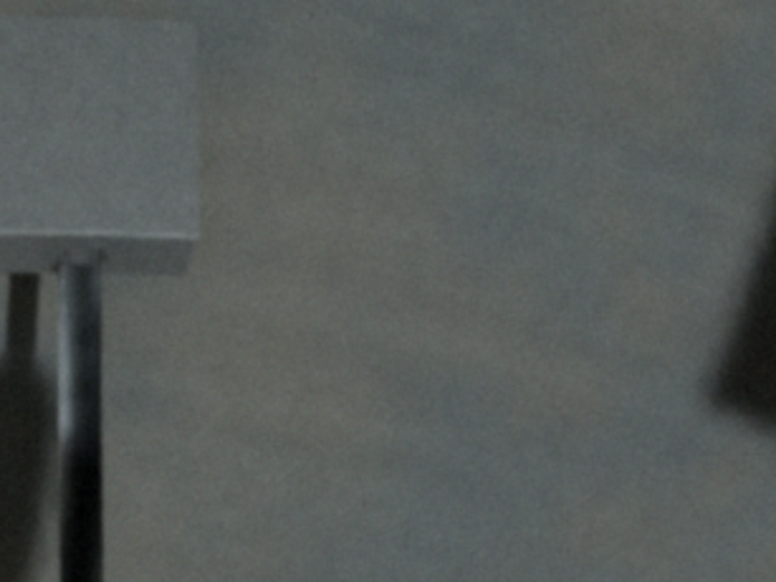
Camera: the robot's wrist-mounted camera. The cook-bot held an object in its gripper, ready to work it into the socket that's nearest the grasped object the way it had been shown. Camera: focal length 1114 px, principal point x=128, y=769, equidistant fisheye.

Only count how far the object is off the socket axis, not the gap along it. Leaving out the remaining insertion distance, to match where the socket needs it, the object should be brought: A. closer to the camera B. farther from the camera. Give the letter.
B
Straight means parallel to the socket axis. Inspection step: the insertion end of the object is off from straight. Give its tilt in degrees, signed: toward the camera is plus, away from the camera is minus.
4°
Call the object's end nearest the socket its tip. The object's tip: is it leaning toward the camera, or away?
toward
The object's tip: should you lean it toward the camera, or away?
away
